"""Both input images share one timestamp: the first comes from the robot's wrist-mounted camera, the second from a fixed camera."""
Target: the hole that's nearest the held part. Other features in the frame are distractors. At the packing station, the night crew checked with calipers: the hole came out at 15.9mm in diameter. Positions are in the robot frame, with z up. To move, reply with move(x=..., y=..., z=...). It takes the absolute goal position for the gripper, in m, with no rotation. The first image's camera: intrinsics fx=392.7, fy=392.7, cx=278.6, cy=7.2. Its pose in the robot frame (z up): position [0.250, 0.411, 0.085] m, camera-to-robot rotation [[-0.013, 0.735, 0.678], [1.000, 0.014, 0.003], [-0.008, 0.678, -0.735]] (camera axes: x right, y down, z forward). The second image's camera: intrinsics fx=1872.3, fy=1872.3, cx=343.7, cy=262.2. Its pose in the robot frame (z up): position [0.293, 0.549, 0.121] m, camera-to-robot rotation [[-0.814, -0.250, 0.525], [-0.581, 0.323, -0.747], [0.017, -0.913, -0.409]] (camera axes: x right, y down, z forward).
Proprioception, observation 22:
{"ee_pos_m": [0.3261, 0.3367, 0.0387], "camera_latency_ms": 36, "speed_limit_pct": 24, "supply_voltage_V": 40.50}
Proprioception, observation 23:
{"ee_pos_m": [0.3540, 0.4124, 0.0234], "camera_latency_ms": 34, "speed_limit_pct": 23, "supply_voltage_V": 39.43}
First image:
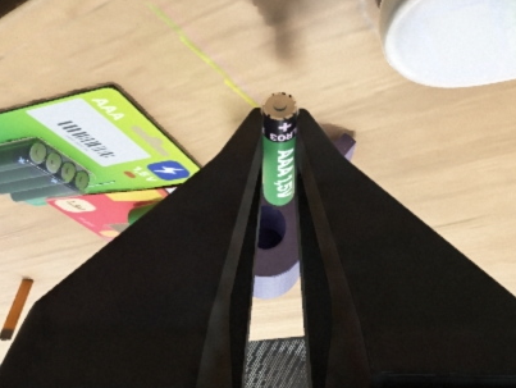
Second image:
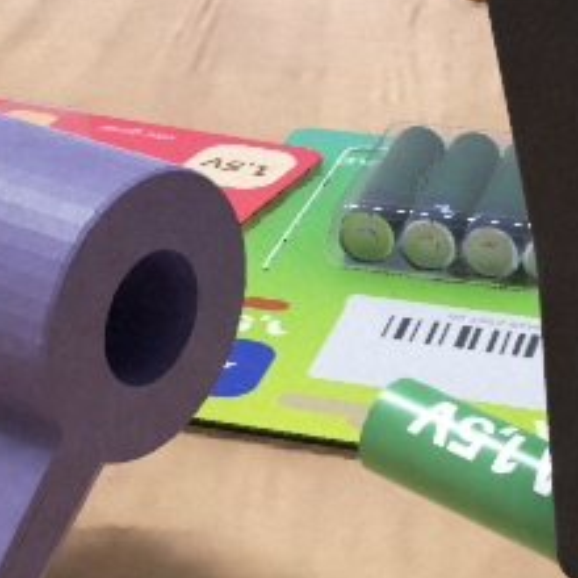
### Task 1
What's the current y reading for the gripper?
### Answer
0.4124 m
